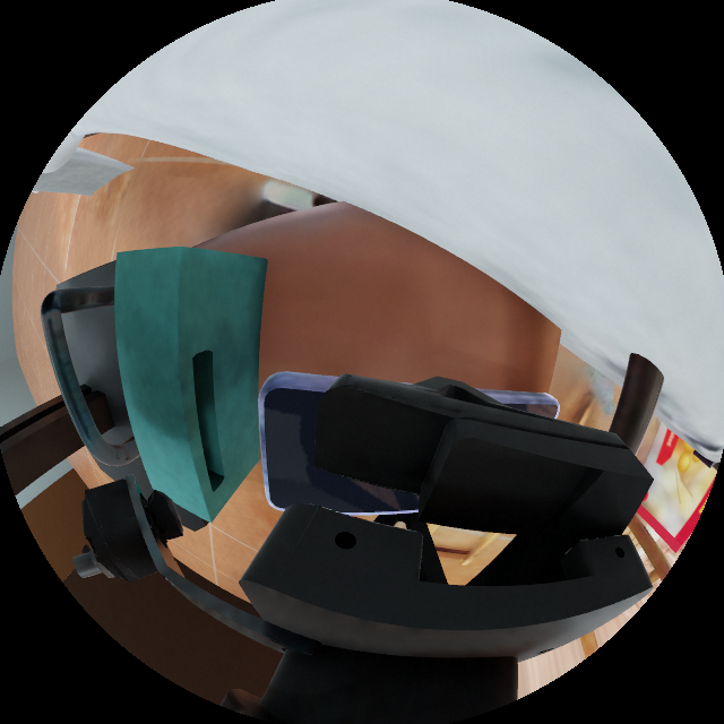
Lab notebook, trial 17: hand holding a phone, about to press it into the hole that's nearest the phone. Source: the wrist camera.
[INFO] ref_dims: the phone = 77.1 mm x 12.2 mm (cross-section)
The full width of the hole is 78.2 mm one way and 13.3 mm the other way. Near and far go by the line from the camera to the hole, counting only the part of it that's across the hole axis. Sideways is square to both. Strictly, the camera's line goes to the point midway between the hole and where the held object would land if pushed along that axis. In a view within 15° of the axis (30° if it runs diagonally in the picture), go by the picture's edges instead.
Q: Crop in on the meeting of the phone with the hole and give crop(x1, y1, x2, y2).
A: crop(140, 290, 400, 550)
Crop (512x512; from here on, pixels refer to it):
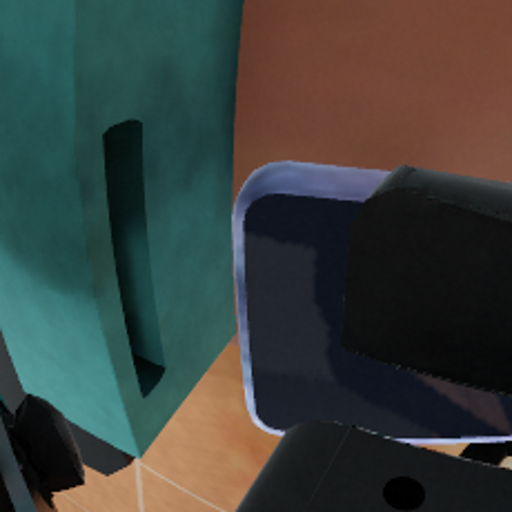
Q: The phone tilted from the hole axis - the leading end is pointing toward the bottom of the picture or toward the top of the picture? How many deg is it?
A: 11° down
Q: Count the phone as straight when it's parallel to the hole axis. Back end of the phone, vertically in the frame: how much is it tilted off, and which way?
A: 11°, up
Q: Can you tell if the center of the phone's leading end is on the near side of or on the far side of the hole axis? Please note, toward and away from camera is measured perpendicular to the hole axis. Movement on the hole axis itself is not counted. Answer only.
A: far side
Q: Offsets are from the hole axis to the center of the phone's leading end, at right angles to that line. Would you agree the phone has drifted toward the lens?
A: No
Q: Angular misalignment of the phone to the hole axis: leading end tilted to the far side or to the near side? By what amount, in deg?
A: 11° to the near side
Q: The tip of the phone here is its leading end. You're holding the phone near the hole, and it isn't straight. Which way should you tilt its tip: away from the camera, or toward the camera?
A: away
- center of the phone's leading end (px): (241, 316)
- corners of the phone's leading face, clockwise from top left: (242, 174), (252, 392), (246, 423), (229, 199)
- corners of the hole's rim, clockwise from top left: (102, 129), (142, 114), (166, 372), (143, 401)
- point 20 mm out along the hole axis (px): (202, 301)
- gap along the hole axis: 29.2 mm
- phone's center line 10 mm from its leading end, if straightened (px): (280, 329)
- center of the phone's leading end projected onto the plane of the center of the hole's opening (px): (140, 279)
